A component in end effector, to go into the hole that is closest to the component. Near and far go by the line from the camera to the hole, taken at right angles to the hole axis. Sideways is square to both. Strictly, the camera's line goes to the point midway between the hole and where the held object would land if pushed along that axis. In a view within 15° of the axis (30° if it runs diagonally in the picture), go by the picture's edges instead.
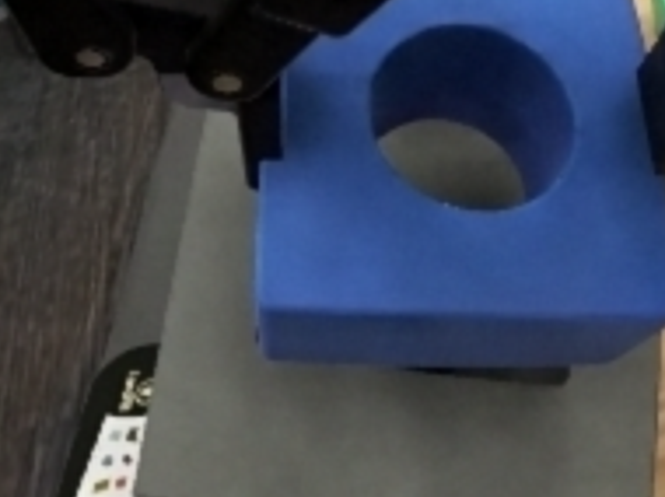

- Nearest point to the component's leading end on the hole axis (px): (447, 179)
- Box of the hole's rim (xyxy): [252, 68, 576, 389]
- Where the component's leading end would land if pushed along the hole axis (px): (422, 236)

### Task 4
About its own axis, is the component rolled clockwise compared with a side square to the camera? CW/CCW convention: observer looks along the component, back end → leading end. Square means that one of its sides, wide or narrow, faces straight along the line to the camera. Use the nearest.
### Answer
No
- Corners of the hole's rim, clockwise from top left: (298, 68), (576, 107), (569, 389), (252, 349)
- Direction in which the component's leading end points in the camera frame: [0.03, 0.39, 0.92]

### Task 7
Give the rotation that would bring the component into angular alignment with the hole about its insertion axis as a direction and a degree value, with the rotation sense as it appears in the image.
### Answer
clockwise 6.4 deg

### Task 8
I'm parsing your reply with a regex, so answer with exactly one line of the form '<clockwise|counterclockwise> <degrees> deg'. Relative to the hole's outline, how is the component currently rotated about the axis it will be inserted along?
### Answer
counterclockwise 6.4 deg
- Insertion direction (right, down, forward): [0.03, 0.36, 0.93]

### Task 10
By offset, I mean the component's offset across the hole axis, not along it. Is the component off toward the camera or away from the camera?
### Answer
toward the camera

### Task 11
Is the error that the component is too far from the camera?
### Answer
No
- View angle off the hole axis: 22.6°
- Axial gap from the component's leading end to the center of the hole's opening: 25 mm
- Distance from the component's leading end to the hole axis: 5 mm
